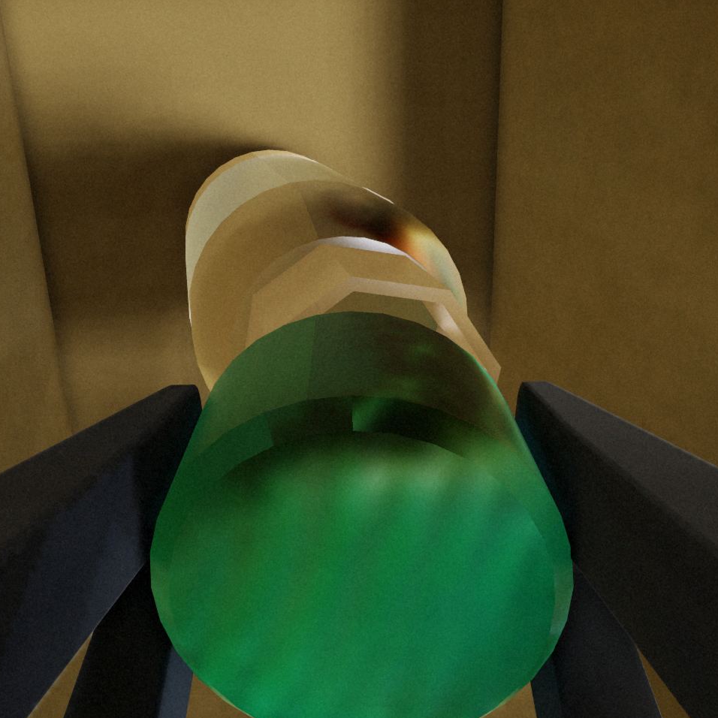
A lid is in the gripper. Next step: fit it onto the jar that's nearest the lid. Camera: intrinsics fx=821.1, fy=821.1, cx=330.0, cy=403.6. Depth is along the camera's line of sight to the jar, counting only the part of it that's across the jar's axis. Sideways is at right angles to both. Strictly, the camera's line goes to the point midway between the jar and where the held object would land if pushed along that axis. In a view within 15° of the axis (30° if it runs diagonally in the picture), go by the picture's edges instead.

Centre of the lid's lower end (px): (356, 463)
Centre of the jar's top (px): (378, 401)
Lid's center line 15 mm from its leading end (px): (355, 544)
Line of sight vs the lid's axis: 26°
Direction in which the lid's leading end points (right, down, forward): [0.04, -0.38, 0.93]
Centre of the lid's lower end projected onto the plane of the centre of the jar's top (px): (347, 441)
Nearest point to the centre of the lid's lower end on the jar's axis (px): (389, 420)
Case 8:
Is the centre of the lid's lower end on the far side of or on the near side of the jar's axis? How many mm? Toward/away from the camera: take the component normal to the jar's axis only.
2.6 mm to the far side
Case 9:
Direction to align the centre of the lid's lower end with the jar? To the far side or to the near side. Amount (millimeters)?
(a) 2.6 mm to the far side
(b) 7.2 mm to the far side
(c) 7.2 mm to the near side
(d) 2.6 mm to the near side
d
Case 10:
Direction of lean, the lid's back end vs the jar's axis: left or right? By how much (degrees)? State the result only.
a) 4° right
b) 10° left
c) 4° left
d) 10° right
b
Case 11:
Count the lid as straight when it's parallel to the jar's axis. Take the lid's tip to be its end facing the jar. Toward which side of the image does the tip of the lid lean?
Right
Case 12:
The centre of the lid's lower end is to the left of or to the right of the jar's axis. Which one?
Left
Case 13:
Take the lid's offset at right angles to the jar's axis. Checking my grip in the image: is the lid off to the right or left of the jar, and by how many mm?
Left, 4.8 mm
